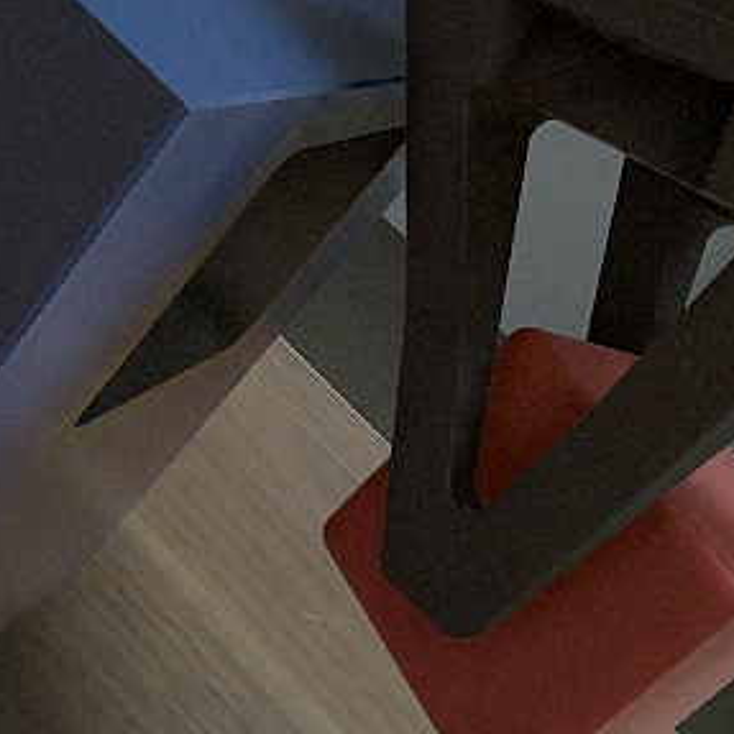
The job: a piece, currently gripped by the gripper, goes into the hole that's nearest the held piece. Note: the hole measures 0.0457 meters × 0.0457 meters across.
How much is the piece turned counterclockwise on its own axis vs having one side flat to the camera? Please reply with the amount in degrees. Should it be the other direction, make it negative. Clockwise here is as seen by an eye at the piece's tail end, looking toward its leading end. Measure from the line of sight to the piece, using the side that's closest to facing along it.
22

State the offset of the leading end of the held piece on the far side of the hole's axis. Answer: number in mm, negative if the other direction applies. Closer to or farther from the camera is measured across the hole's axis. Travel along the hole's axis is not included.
19.5

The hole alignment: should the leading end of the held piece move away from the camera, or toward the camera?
Toward

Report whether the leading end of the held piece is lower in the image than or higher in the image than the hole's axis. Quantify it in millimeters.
Higher, 5.3 mm

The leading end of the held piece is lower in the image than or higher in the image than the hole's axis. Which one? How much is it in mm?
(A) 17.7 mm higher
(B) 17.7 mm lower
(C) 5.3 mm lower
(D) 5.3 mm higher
D

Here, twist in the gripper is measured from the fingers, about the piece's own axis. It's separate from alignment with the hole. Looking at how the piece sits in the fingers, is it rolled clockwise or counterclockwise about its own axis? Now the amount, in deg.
0°

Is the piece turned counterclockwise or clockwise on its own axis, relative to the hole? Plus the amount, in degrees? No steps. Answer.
Clockwise, 4°

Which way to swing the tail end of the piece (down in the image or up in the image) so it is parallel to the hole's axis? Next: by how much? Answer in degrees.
Up, 10°

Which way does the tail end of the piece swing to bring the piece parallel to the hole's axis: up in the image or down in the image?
Up

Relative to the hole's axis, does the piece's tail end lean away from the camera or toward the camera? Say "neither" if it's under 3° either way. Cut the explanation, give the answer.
Toward

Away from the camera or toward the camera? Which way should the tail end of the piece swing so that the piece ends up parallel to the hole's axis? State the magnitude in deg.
Away, 23°

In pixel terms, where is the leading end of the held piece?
[488, 435]

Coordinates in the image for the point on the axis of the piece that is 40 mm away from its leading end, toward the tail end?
[670, 684]

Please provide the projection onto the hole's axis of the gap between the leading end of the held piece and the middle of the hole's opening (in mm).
36.7 mm

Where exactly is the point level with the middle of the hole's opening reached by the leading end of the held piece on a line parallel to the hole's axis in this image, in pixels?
[304, 256]

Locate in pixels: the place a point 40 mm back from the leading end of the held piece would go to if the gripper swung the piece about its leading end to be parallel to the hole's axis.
[704, 645]
